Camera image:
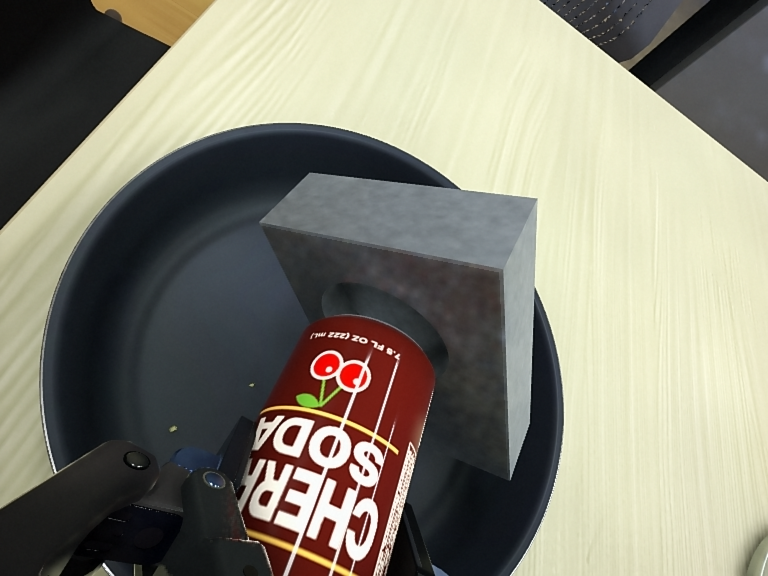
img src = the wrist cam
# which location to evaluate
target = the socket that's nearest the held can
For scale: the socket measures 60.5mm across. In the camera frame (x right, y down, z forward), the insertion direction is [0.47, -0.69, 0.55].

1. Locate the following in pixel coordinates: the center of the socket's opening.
[382, 334]

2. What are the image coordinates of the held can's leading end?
[370, 353]

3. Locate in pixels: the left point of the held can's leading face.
[313, 327]

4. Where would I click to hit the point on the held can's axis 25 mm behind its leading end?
[349, 406]

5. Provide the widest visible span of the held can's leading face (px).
124

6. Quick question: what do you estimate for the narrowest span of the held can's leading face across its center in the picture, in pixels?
66

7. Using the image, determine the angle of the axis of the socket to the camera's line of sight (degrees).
62

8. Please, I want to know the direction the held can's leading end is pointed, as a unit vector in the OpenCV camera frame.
[0.29, -0.71, 0.64]

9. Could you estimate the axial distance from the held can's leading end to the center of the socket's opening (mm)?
9.2

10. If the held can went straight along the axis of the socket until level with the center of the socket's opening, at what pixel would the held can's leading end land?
[380, 337]

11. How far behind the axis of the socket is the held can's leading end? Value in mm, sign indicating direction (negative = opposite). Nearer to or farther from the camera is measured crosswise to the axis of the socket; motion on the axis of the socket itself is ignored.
2.6

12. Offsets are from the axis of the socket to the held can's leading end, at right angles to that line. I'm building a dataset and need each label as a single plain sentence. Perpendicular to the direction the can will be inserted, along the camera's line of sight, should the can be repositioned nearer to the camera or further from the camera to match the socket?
It should be repositioned nearer to the camera.

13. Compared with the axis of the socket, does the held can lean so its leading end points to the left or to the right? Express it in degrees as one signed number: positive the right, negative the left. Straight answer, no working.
-10

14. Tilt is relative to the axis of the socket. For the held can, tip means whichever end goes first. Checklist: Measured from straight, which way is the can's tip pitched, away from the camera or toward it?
The tip is pitched 7° away from the camera.

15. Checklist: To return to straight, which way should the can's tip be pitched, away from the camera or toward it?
The tip should be pitched 7° toward the camera.

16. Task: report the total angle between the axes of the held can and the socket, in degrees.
12
